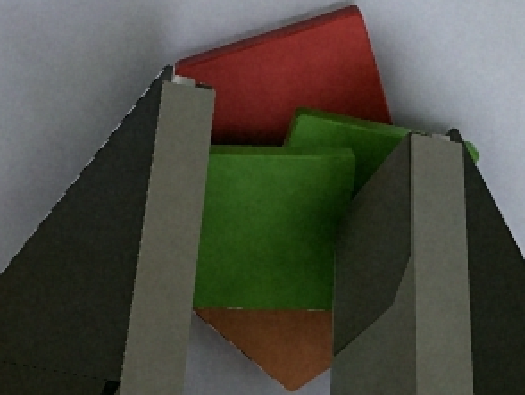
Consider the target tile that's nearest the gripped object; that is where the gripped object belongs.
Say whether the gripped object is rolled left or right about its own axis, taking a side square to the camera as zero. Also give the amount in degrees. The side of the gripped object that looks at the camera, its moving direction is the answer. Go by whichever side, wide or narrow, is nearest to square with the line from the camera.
Right, 9°
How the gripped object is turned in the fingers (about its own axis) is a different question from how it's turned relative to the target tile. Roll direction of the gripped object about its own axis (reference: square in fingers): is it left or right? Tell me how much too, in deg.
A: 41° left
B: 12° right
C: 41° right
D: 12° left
D
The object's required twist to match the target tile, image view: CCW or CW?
CW
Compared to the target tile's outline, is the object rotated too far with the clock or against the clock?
against
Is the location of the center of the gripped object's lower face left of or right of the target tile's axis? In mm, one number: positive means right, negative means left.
-15.0
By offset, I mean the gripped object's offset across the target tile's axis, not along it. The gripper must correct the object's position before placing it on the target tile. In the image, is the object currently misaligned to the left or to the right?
To the left
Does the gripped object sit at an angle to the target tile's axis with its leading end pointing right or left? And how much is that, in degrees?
0°
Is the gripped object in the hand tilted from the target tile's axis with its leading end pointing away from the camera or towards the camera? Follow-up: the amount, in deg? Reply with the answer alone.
0°
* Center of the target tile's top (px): (360, 212)
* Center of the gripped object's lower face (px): (251, 224)
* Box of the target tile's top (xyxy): [245, 113, 483, 301]
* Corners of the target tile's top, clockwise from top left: (298, 113), (483, 153), (415, 301), (245, 267)
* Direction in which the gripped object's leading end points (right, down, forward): [0.02, -0.48, 0.88]
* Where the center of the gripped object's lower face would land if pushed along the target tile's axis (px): (251, 222)
